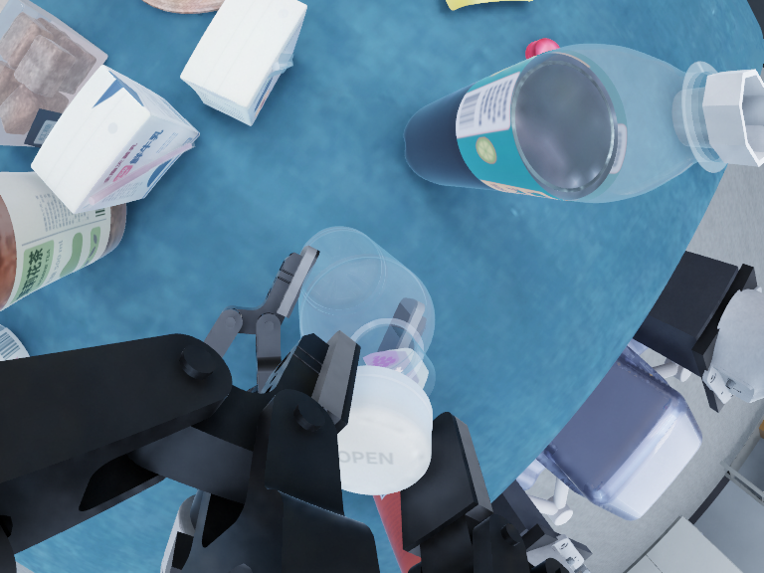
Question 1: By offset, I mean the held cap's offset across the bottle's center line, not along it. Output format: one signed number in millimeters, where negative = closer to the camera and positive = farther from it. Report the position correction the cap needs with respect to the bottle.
5
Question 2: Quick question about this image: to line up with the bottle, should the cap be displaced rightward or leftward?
It should be displaced rightward.
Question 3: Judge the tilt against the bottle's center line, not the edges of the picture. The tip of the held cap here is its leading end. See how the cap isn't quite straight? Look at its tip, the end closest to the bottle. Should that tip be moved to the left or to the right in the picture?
Left
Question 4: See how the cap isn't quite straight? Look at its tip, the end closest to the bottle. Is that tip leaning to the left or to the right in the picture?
Right
